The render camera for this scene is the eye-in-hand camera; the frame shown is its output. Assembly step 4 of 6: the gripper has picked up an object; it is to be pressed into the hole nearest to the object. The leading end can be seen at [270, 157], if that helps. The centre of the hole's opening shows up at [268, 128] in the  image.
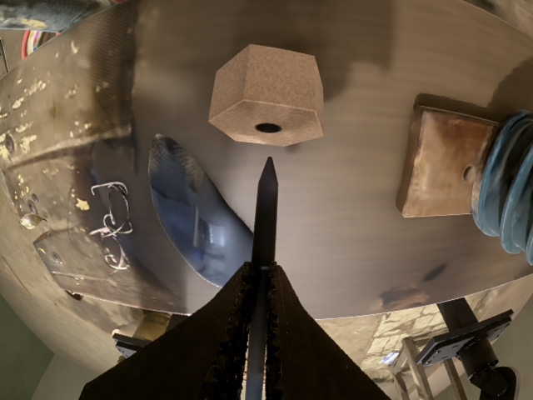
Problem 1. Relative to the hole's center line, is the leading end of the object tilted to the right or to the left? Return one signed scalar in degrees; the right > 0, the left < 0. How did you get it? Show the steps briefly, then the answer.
Leading end at [270, 157]
50 mm back along its center line: [262, 271]
If it were straight, that would be at [262, 269]
The difference has a component of 0.7 px to the left
At about 2.36 px/mm, that's 0.7 / 2.36 = 0.3 mm
Its rear end leans asin(0.3 / 50) = 0° that way
Answer: 0
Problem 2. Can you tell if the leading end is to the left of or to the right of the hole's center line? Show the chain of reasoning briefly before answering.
Leading end at [270, 157], hole at [268, 128]
Gap along the axis ≈ 14.0 mm
Pushed straight in, it lands at [271, 128]
Its miss has a component of 3.6 px to the right
Scale that way ≈ 2.15 px/mm
Offset = 3.6 / 2.15 = 1.7 mm
Answer: Right
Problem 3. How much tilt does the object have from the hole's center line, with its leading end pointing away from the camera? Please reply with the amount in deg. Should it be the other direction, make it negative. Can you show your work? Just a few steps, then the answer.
If it were straight, the object would be seen about 75° from end-on
It's seen about 66° from end-on
Its rear end leans 75 - 66 = 9° nearer to the camera, so its leading end points further from the camera
Answer: 9
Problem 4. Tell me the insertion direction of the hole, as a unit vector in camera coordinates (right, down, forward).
[0.06, -0.99, 0.09]
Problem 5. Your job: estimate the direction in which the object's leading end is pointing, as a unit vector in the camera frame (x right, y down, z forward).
[0.07, -0.97, 0.24]
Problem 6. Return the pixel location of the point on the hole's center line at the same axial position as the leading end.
[266, 157]
